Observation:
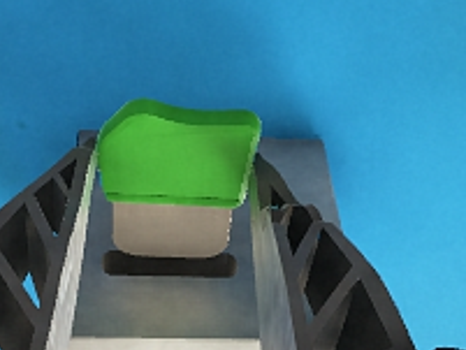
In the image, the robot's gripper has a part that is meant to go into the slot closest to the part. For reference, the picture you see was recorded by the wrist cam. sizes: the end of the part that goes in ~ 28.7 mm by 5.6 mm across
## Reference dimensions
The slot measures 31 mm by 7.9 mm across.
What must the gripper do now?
Swing the part's back end 12.5° away from the camera, pivoting on its leading end. Shift the part 2 mm away from the camera. Then slide it straight in.
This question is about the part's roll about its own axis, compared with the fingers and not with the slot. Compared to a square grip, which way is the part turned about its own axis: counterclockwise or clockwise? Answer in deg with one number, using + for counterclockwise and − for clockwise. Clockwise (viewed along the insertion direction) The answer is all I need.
0.4
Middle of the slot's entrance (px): (170, 263)
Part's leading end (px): (169, 256)
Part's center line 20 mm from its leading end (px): (173, 203)
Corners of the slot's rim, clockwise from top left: (101, 250), (236, 253), (238, 277), (100, 274)
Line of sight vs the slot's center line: 44.6°
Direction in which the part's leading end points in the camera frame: [-0.11, 0.49, 0.87]
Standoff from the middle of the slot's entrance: 4 mm
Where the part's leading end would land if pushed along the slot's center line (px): (168, 269)
